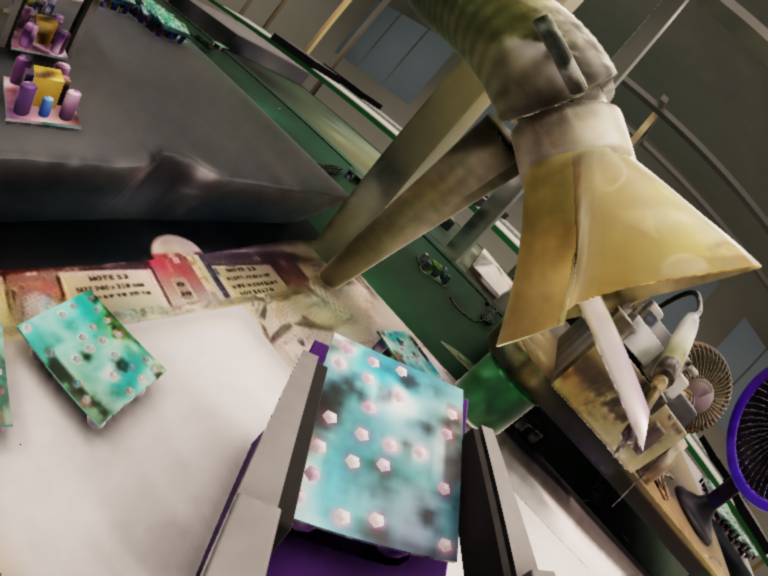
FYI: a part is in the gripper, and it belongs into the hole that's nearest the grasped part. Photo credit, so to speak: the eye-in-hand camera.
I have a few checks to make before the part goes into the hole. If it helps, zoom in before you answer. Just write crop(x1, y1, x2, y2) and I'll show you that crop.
crop(220, 276, 520, 576)
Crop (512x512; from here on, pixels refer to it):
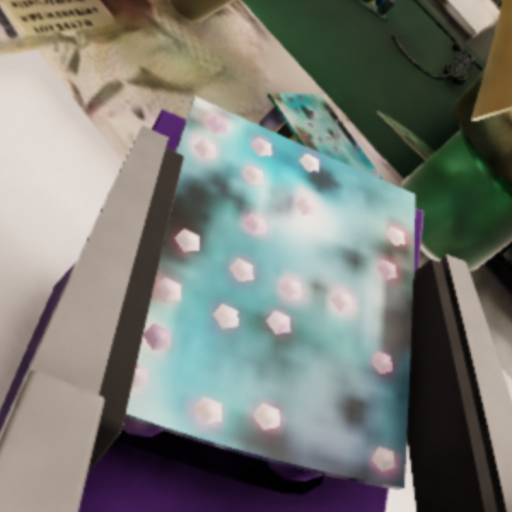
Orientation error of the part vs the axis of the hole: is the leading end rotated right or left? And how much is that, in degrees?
left, 8 deg
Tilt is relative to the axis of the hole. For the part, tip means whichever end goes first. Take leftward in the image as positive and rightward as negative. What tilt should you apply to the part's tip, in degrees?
-8°
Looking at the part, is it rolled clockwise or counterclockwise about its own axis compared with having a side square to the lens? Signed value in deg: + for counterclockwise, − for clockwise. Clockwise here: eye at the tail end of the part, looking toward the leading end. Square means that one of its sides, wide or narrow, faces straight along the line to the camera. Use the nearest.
32
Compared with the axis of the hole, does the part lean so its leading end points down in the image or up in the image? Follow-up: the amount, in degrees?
up, 1 deg
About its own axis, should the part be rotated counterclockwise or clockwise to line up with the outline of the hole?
clockwise
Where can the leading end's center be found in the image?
[240, 324]
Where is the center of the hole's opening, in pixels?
[245, 334]
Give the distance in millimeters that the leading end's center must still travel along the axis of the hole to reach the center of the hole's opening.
3.2 mm
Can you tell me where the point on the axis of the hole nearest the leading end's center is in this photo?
[250, 327]
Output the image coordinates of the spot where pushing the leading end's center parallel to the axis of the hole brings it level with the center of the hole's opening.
[235, 332]
